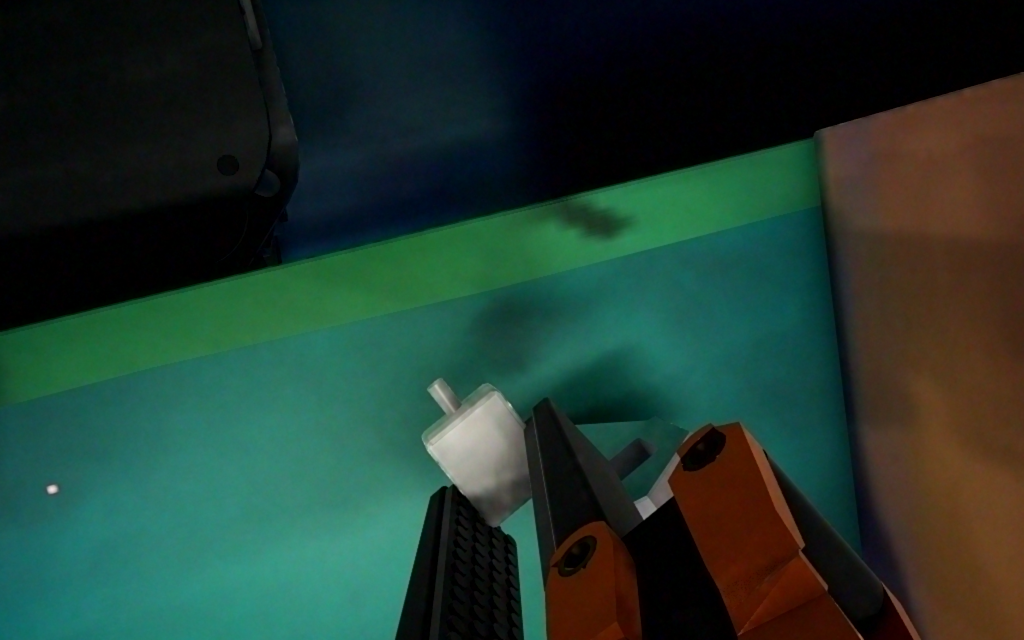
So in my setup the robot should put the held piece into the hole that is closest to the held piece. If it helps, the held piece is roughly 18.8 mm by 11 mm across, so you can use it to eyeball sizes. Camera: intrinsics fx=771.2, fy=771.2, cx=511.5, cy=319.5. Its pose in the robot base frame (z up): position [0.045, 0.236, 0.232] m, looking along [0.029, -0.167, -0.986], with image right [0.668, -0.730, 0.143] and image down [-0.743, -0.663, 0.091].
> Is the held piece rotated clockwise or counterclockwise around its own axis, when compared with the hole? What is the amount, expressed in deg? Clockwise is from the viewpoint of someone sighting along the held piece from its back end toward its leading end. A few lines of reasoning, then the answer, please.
Across its leading end, its midline runs from [488, 524] to [557, 466]
Matched to the hole, that would run from [488, 524] to [557, 466]
So it's rolled about 0°
Answer: 0°

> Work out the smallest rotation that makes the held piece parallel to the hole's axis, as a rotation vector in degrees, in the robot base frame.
[-1, 0, 0]

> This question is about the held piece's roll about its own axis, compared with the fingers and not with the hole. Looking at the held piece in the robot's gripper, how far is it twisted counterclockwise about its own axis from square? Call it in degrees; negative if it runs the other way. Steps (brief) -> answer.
Across its leading end, its midline runs from [488, 524] to [557, 466]
Square in the fingers, that would run from [487, 519] to [558, 470]
So it's rolled about 14° counterclockwise
Answer: 14

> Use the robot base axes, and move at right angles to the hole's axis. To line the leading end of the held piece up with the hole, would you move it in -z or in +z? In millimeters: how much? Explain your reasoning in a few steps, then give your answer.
Move right ≈ 19.2 mm, along [0.98, -0.19, -0.01]
Move away from the camera ≈ 15.6 mm, along [-0.01, 0.00, -1.00]
z: 19.2 × -0.01 + 15.6 × -1.0 = -15.8 mm
Answer: -z, 15.8 mm

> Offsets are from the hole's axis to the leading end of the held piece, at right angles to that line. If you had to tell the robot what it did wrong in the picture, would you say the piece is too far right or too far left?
I'd say it's too far left.

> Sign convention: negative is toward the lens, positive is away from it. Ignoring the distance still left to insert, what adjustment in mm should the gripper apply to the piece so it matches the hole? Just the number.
15.6

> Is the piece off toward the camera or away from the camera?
toward the camera

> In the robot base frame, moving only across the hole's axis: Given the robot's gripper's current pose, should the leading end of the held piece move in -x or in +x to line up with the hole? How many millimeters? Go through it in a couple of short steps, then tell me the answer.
Move right ≈ 19.2 mm, along [0.98, -0.19, -0.01]
Move away from the camera ≈ 15.6 mm, along [-0.01, 0.00, -1.00]
x: 19.2 × 0.98 + 15.6 × -0.01 = 18.7 mm
Answer: +x, 18.7 mm

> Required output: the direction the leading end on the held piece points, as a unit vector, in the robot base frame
[-0.18, -0.98, -0.02]

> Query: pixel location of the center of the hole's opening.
[613, 471]

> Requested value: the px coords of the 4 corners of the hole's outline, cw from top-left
[570, 493], [637, 437], [659, 448], [587, 509]

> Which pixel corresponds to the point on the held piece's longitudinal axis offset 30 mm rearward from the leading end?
[436, 386]

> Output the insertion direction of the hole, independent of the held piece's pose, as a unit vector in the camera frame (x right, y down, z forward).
[0.59, 0.79, 0.16]

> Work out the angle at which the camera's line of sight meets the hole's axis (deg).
68°

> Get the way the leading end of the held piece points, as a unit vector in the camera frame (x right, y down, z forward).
[0.60, 0.78, 0.17]

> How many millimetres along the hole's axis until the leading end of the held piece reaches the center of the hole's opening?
15.0 mm

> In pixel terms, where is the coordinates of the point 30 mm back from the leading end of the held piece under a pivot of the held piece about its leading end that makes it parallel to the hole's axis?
[436, 385]

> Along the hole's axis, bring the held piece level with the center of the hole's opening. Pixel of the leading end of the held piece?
[564, 547]

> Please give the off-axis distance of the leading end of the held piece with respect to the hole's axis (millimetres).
24.8 mm
